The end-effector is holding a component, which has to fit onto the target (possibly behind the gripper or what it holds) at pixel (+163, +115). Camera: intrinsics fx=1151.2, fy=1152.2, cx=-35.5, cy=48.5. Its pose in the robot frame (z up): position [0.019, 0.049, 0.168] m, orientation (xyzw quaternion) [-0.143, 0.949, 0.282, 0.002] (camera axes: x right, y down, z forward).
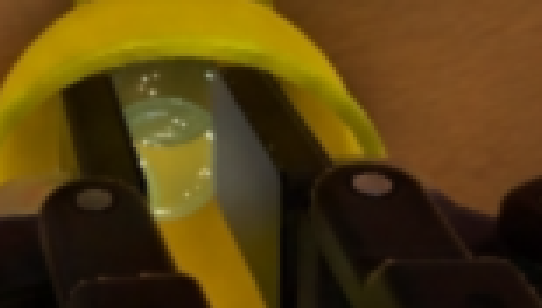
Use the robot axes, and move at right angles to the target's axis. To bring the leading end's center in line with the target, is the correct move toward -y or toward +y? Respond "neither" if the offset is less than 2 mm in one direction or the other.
-y
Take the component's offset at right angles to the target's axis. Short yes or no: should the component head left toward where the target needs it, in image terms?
No
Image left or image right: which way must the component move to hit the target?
Image right
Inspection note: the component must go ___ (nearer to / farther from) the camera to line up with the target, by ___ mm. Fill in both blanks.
Nearer to, 2.7 mm
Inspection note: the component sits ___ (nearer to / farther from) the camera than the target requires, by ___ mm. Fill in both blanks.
Farther from, 2.7 mm
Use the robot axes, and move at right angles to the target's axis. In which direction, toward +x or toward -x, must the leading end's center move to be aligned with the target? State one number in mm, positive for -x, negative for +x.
0.2
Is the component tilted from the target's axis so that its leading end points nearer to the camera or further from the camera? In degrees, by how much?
10 degrees further
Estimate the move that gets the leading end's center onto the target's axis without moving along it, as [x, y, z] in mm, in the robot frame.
[-0.2, -3.1, 0.0]
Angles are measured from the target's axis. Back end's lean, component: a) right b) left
a
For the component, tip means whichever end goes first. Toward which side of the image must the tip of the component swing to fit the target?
Right
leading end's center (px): (157, 152)
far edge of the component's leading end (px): (164, 208)
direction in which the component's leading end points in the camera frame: [-0.03, -0.36, 0.93]
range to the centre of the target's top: 18.3 cm
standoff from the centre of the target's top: 5.6 mm
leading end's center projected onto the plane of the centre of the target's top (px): (155, 130)
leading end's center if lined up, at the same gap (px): (165, 137)
